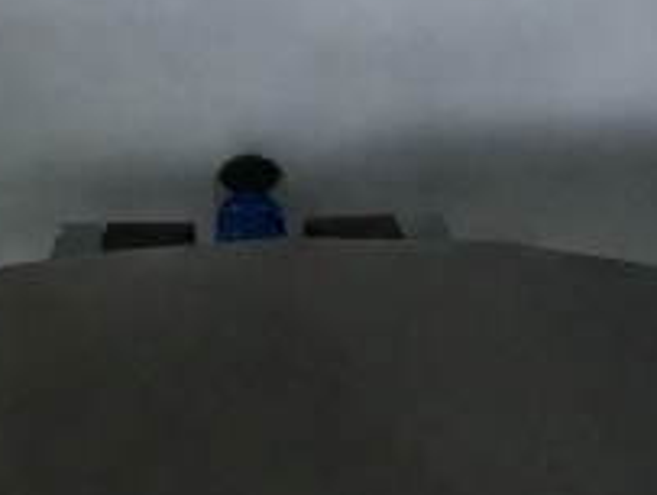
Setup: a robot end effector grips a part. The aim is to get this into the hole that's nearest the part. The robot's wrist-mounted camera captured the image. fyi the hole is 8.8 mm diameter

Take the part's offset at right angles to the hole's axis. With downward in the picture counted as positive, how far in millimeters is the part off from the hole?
+2 mm

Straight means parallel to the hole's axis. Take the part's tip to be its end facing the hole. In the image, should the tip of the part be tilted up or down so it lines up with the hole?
down

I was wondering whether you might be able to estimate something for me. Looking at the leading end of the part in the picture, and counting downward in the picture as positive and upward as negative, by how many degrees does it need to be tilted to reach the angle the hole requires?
+11°

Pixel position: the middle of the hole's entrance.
(250, 189)

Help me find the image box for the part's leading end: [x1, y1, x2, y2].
[215, 189, 285, 251]

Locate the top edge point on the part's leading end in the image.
(251, 189)

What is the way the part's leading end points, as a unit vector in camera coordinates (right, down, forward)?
[0.11, -0.43, 0.90]

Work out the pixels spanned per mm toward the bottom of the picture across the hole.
7.8

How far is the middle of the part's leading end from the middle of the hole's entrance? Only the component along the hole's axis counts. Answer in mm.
Unclear when looking along the axis: probably 5 to 24 mm. A look from the side would settle it.

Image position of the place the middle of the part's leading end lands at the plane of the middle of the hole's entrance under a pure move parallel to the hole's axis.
(249, 204)

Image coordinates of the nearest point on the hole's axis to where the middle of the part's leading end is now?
(250, 205)
